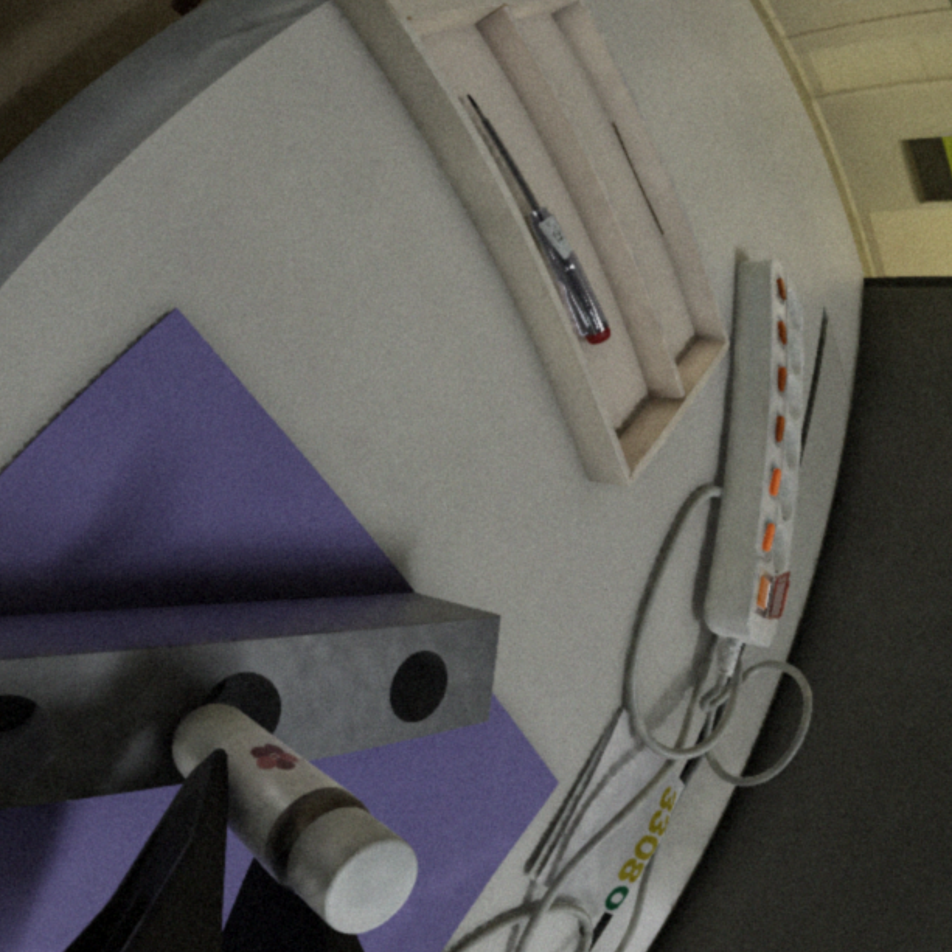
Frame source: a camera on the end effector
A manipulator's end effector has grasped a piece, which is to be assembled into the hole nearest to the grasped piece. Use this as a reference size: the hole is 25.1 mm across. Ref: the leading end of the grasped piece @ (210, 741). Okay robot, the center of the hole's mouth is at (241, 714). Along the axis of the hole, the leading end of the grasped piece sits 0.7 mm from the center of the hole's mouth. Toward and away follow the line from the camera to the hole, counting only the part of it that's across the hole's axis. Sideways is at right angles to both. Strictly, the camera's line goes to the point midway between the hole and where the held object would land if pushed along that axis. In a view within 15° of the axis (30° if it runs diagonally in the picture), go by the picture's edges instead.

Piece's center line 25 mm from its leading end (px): (248, 777)
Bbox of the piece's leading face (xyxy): [170, 701, 248, 779]
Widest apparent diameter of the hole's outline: 89 px
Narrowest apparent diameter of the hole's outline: 75 px
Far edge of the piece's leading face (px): (236, 763)
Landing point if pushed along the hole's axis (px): (209, 740)
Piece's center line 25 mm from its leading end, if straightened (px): (248, 778)
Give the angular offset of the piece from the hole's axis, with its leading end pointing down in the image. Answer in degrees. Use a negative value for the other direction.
0
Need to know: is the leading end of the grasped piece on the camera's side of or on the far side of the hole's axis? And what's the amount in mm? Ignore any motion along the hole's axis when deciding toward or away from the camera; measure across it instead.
2.5 mm to the camera's side
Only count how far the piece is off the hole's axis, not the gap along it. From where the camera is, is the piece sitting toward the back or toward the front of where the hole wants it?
front
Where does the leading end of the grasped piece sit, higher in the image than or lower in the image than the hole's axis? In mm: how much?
11.6 mm lower
